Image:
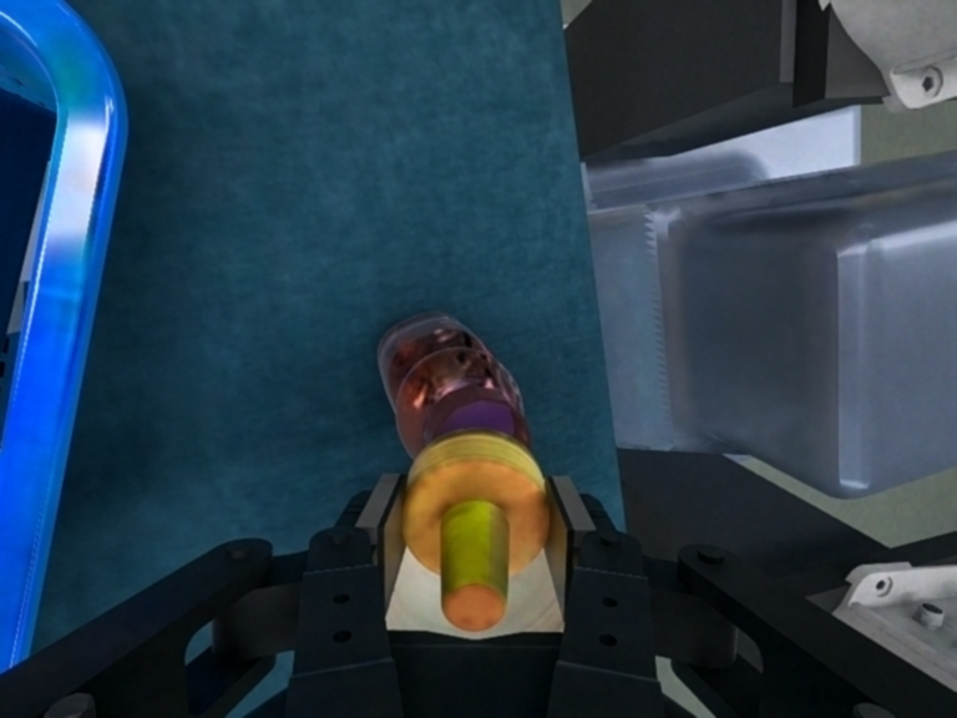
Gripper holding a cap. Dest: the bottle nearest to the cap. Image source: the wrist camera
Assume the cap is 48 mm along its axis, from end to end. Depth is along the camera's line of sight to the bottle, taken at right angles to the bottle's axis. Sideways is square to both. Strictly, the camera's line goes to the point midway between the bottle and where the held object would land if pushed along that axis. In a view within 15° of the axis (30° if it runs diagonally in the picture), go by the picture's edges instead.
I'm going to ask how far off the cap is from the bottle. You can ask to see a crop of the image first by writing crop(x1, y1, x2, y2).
crop(300, 350, 620, 670)
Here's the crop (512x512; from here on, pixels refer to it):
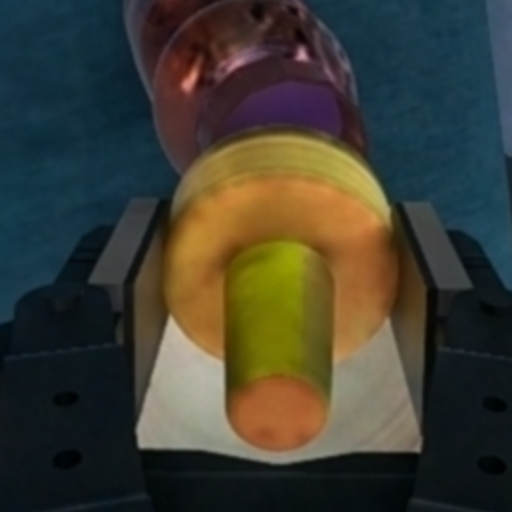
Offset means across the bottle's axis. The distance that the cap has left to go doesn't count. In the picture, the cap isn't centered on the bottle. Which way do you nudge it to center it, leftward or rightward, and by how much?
Rightward, 7.9 mm
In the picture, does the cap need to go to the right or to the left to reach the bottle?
It needs to go to the right.
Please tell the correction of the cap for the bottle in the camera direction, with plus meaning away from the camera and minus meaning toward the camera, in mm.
-1.8 mm
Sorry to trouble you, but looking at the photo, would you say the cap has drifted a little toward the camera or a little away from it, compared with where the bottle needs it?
away
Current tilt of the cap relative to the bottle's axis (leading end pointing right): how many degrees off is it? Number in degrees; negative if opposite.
15
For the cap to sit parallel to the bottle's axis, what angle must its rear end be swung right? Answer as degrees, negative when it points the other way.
15
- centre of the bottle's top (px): [289, 155]
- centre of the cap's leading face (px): [280, 217]
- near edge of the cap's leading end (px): [228, 132]
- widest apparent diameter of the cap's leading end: 214 px
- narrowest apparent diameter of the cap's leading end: 184 px
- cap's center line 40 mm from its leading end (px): [278, 373]
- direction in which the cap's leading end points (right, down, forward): [0.00, -0.34, 0.94]
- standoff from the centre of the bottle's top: 17.5 mm
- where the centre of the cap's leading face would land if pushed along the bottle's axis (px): [261, 181]
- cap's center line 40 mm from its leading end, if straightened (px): [342, 337]
